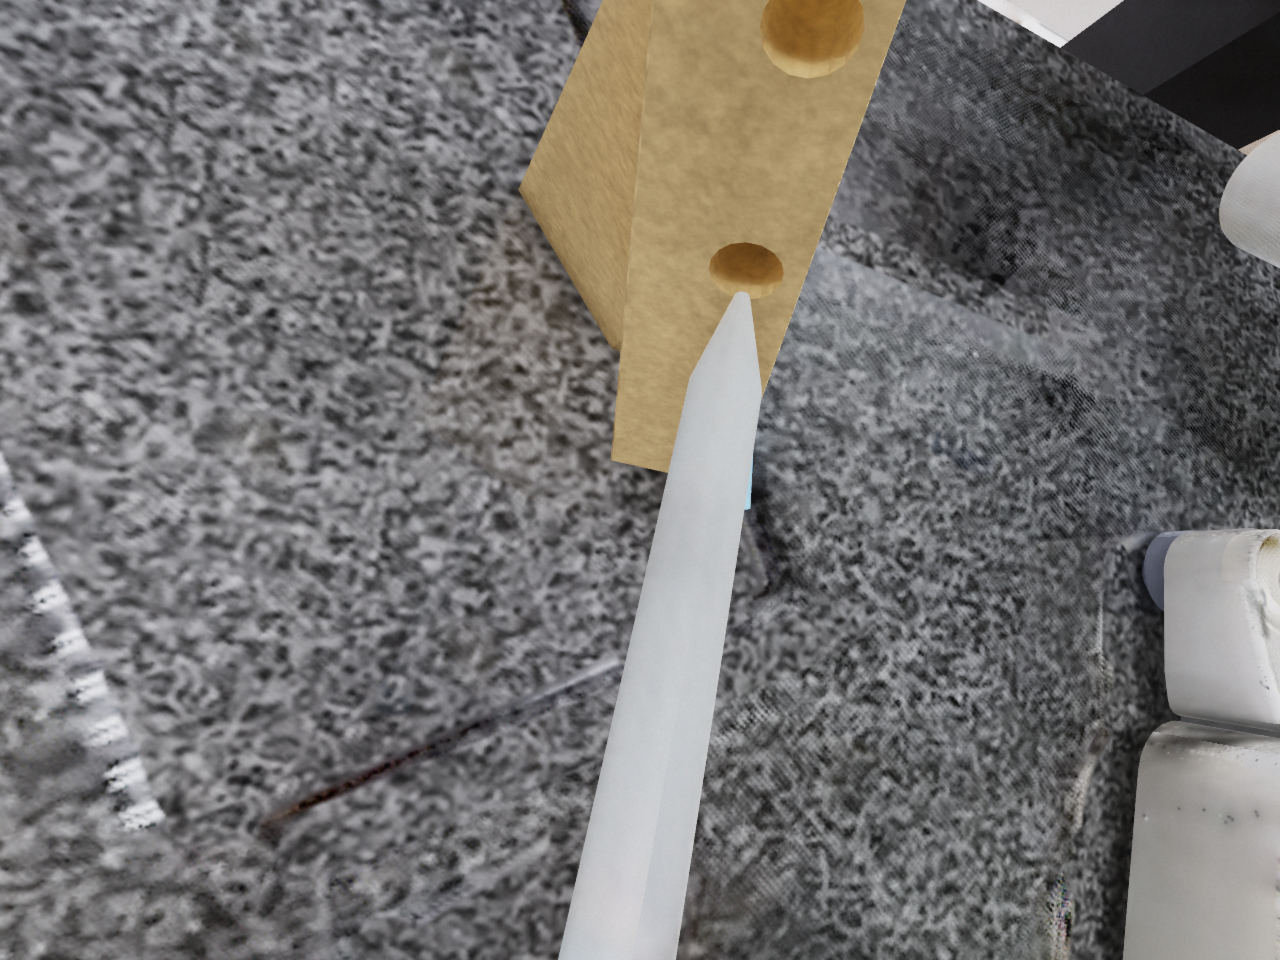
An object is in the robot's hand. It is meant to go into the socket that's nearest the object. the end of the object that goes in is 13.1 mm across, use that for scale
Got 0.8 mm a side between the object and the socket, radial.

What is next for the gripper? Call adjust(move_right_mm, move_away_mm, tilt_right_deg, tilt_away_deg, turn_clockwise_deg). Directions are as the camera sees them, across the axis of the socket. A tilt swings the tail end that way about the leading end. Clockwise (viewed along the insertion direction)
adjust(-0.2, 2.2, 0, -1, 0)

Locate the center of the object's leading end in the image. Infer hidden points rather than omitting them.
[742, 297]

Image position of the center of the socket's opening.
[746, 271]

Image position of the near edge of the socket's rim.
[751, 242]

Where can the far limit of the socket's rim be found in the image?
[740, 298]

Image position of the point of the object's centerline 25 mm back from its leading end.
[722, 402]

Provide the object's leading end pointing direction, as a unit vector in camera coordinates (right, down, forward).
[0.20, -0.85, 0.48]

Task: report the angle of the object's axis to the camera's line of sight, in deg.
47

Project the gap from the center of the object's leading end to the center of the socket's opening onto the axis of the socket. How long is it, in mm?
9.0 mm

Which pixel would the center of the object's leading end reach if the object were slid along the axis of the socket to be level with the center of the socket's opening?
[748, 263]

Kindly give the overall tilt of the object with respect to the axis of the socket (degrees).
1
